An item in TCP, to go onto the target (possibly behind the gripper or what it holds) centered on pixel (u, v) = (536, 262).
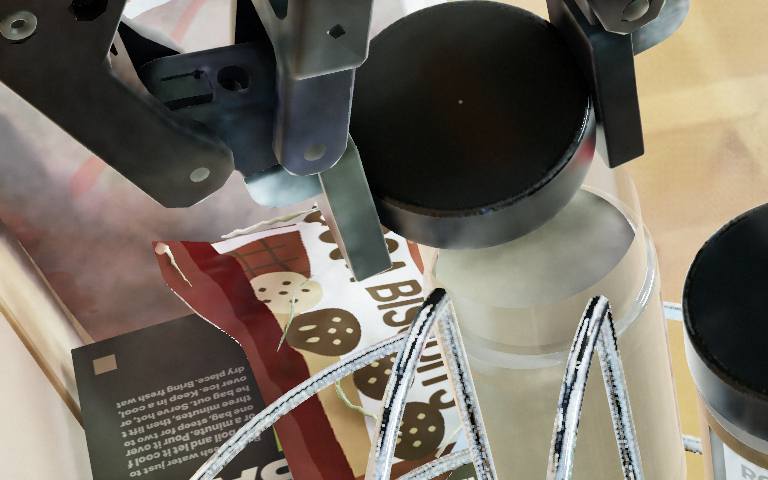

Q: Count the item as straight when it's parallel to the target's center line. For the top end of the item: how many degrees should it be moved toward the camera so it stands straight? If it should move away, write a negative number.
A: -10°

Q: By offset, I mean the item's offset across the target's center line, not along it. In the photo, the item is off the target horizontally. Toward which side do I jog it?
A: The right side

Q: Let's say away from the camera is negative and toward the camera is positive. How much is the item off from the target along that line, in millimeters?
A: -12 mm
